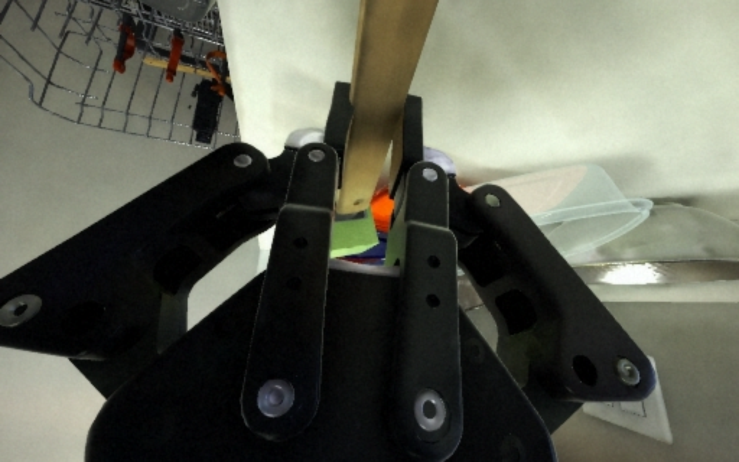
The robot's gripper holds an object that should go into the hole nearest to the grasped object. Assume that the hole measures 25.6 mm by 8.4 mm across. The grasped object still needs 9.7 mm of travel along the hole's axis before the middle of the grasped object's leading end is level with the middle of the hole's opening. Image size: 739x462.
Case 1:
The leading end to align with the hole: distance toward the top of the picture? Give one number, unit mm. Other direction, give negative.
-0.9
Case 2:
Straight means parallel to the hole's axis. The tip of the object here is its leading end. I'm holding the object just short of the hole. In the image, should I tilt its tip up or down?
Up
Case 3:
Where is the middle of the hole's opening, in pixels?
(348, 214)
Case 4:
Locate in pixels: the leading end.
(351, 209)
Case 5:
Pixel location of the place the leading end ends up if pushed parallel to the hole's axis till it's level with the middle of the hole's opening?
(348, 213)
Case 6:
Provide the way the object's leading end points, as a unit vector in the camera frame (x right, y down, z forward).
[-0.16, 0.32, 0.93]
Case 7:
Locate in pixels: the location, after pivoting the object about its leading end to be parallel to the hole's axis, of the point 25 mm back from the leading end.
(362, 196)
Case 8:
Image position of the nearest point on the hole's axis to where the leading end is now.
(351, 210)
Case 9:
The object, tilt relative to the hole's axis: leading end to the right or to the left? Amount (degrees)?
Right, 11°
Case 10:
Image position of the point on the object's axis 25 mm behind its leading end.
(355, 193)
